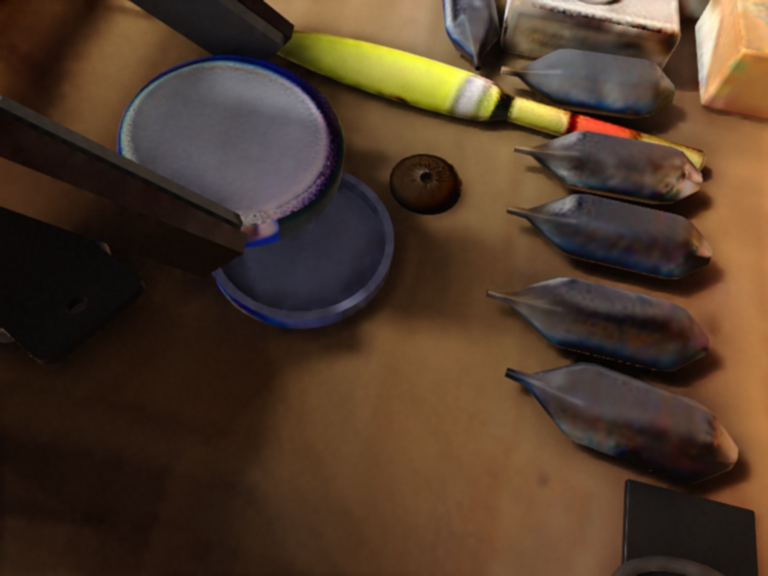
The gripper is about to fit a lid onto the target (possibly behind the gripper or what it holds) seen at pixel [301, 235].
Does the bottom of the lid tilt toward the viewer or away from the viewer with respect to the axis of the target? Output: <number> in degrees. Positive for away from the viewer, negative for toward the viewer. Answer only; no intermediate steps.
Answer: 3

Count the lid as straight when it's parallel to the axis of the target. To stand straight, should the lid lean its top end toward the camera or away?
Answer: away

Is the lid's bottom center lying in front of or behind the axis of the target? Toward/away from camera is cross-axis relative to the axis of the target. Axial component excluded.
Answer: behind

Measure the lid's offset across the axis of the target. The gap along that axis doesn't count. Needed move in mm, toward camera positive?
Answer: 9.3 mm

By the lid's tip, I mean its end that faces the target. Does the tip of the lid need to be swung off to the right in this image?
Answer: Yes.

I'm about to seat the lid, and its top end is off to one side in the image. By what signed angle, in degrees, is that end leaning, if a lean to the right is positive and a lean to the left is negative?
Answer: 4°
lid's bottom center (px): (236, 154)
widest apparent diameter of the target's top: 190 px
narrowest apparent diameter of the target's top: 157 px
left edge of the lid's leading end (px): (122, 159)
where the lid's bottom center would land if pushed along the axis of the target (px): (245, 208)
